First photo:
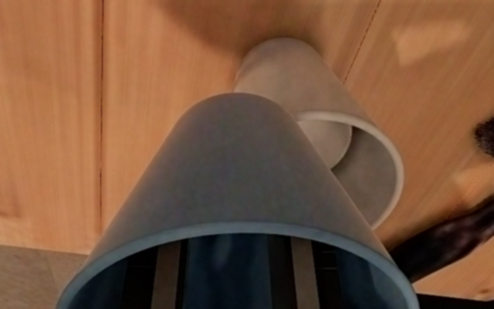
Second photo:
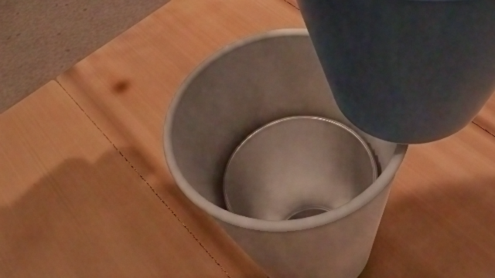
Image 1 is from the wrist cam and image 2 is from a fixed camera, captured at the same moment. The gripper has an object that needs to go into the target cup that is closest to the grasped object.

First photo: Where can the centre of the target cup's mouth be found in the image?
(301, 197)
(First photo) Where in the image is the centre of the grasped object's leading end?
(236, 148)
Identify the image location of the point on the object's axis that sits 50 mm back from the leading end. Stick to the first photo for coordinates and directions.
(237, 248)
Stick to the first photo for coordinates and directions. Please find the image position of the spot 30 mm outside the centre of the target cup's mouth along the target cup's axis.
(311, 252)
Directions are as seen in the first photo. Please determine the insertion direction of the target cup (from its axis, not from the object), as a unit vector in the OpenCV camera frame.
[-0.03, -0.66, 0.75]
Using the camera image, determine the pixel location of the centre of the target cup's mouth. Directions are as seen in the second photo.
(281, 115)
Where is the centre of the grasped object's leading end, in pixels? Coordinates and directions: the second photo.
(406, 85)
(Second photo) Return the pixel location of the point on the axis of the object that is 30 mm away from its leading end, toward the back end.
(413, 24)
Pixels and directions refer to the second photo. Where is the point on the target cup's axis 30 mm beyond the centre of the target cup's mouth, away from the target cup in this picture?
(266, 59)
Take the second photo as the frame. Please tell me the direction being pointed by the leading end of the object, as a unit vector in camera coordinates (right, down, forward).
[0.16, 0.55, 0.82]
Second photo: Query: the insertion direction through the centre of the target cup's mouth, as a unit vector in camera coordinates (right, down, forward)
[0.21, 0.58, 0.79]
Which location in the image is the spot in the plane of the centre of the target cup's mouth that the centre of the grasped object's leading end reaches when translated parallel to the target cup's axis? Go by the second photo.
(406, 94)
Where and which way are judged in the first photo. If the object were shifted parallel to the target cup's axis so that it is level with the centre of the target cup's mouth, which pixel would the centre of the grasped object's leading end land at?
(236, 140)
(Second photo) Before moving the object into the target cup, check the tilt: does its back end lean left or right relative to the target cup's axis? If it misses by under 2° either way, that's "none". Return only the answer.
Right
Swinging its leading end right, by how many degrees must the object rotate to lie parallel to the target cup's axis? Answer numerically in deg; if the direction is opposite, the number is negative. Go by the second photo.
3
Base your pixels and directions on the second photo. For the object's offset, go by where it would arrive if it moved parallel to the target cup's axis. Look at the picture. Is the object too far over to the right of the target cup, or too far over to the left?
right
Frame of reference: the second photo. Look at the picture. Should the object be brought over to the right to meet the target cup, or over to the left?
left
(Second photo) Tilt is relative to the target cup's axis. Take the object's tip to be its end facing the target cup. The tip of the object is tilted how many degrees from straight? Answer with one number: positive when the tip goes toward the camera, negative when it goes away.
-2°
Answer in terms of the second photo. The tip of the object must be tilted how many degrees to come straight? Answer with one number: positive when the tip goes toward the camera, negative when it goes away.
+2°
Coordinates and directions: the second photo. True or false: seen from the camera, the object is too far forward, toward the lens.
False
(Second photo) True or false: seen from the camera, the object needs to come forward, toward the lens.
True
